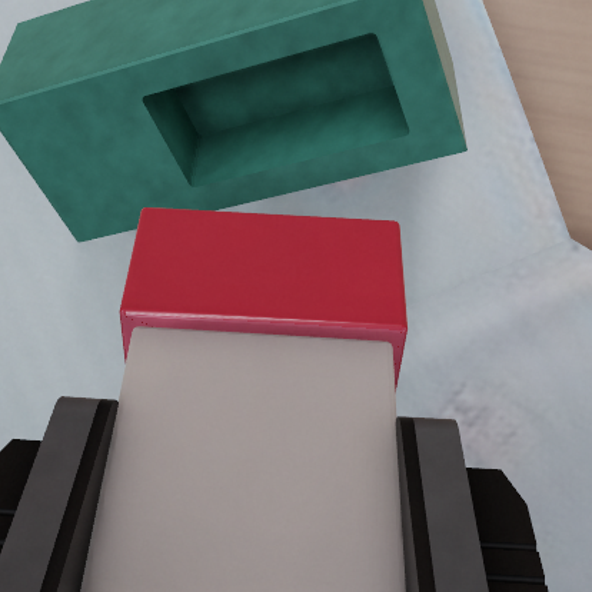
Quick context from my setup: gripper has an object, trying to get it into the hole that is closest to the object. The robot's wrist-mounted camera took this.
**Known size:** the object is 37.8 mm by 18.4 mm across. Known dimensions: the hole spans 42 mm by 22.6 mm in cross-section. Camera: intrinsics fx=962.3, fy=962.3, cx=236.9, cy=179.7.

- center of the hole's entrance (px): (276, 116)
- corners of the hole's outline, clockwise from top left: (140, 97), (375, 31), (411, 134), (191, 188)
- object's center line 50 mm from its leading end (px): (246, 572)
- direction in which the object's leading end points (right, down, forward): [0.07, -0.66, 0.75]
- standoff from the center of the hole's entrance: 31.1 mm
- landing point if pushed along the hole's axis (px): (276, 126)
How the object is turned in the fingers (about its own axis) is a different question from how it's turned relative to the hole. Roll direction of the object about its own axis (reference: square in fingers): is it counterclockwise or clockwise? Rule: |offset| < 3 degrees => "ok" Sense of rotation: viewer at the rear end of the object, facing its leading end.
ok
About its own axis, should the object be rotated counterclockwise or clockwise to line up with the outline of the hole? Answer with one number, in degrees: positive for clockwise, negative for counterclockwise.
-22
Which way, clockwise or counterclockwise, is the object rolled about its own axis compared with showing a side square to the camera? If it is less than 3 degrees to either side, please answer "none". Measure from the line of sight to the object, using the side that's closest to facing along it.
none
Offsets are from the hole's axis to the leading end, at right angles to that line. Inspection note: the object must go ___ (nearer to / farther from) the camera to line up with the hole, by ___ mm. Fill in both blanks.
Nearer to, 2.3 mm
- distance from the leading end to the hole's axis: 2.3 mm
